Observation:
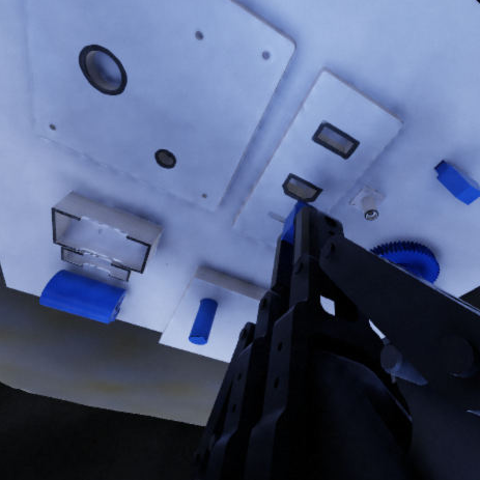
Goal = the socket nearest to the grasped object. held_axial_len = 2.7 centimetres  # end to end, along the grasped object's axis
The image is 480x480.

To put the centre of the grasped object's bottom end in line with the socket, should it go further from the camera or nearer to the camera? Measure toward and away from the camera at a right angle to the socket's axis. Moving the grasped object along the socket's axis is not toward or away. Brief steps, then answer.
Leading end at [307, 210], socket at [300, 190]
Gap along the axis ≈ 16.4 mm
Pushed straight in, it lands at [307, 194]
Its miss has a component of 4.4 px further from the camera
Scale that way ≈ 1.33 px/mm
Offset = 4.4 / 1.33 = 3.3 mm
Answer: nearer
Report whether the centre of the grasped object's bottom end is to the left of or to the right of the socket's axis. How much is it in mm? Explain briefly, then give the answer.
Leading end at [307, 210], socket at [300, 190]
Gap along the axis ≈ 16.4 mm
Pushed straight in, it lands at [307, 194]
Its miss has a component of 7.1 px to the right
Scale that way ≈ 1.6 px/mm
Offset = 7.1 / 1.6 = 4.4 mm
Answer: right, 4.4 mm
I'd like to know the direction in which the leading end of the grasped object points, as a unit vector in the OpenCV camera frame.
[0.14, -0.61, 0.78]
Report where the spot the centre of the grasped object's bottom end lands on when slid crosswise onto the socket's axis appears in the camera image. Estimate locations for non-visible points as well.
[300, 205]
